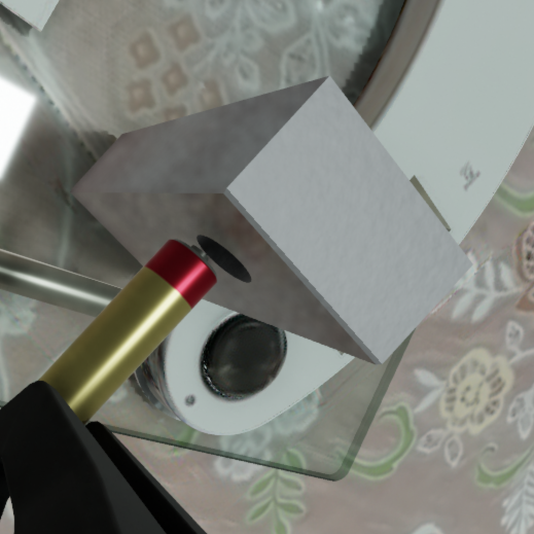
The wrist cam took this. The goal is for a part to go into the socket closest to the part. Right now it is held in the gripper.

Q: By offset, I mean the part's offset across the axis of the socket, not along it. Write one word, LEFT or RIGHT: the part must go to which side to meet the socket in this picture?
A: RIGHT
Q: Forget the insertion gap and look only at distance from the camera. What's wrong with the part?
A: Too close to the camera.
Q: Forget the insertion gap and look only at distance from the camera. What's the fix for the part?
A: Move it away from the camera.
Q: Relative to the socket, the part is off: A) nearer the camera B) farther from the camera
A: A
